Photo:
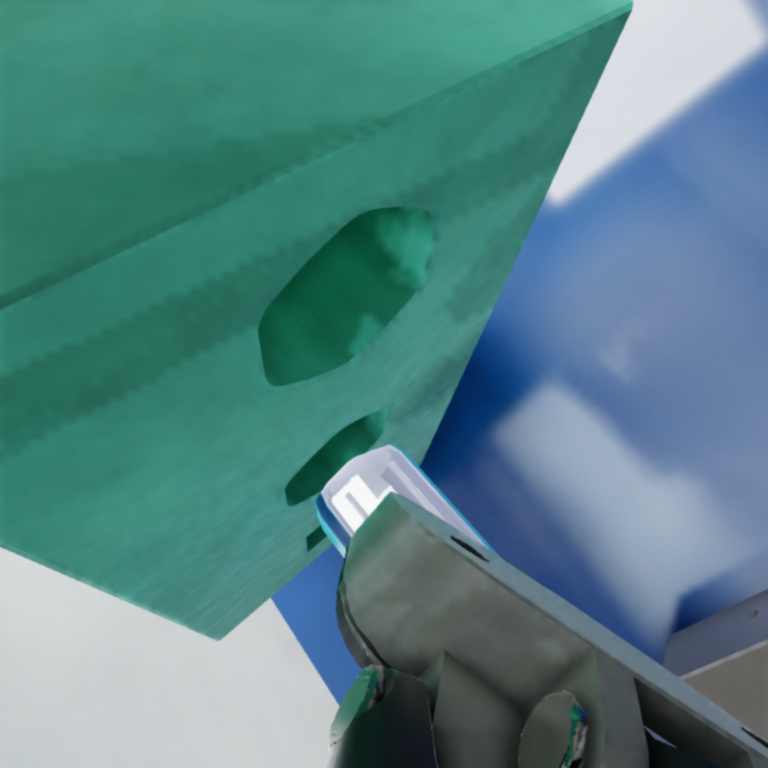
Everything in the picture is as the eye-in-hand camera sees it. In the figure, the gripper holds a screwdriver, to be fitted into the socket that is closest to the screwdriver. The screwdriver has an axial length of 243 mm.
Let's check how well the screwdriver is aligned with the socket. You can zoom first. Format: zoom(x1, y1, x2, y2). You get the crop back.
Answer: zoom(230, 370, 420, 560)
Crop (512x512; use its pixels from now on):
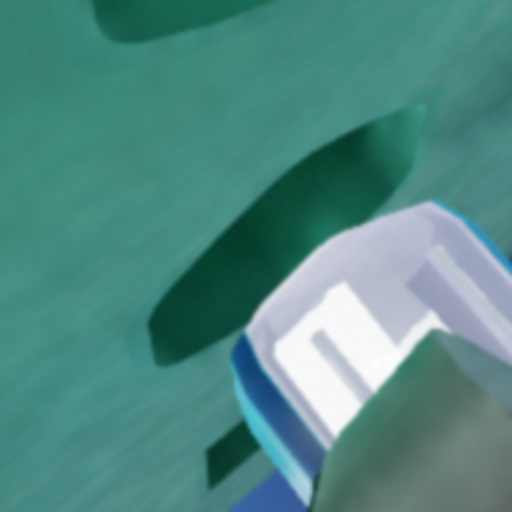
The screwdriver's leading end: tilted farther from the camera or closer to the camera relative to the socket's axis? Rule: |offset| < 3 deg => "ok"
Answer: Farther
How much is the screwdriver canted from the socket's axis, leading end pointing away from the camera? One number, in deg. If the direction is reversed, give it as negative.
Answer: 6
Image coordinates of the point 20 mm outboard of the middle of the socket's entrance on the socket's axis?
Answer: (464, 431)
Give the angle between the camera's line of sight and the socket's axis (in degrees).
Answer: 75 deg
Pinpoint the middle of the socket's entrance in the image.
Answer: (292, 237)
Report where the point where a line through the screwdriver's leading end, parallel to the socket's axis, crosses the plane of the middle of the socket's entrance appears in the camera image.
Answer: (288, 239)
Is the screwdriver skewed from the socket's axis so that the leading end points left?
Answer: No
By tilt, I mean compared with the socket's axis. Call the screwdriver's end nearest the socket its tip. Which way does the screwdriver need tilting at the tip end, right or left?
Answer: Left
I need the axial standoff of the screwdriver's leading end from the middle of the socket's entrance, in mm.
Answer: 4 mm
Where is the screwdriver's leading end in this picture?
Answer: (324, 280)
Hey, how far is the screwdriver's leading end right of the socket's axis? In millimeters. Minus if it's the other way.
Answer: 0
